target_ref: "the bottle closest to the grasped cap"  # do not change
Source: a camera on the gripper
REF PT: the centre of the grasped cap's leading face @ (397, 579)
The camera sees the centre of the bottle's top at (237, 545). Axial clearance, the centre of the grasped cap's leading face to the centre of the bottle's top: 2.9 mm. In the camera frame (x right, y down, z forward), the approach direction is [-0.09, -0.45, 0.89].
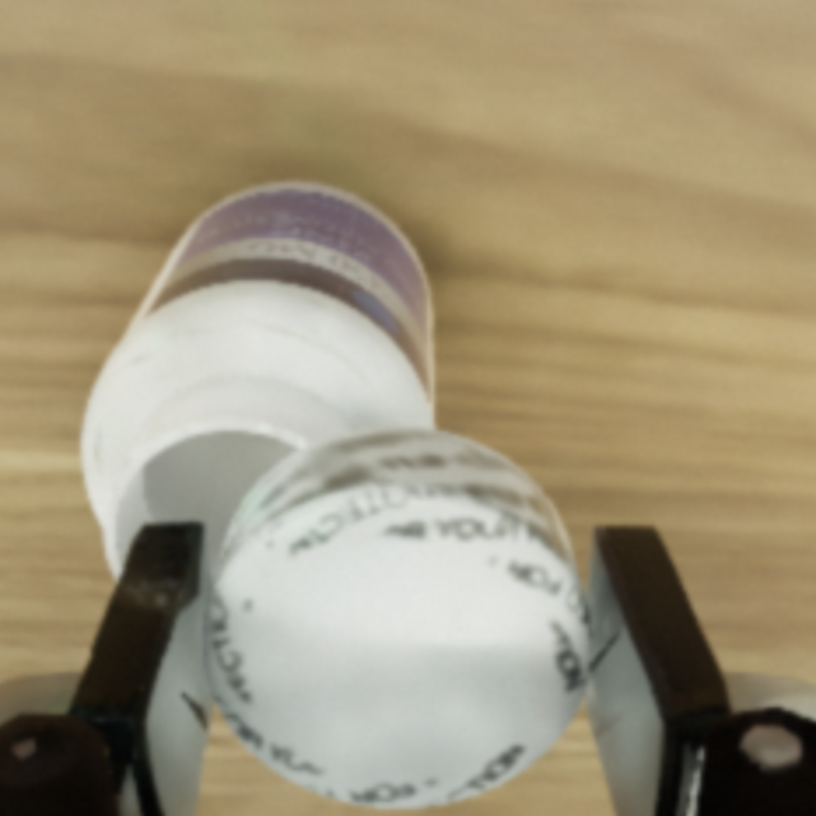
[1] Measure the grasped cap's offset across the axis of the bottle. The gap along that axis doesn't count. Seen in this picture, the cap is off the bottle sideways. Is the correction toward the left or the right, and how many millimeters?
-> Toward the left, 18.3 mm

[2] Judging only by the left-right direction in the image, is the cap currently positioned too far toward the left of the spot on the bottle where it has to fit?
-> No
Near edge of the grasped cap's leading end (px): (423, 419)
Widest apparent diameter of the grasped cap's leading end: 348 px
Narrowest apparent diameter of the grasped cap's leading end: 296 px
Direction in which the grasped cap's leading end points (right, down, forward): [-0.10, -0.45, 0.89]
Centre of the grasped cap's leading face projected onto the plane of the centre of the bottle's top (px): (397, 566)
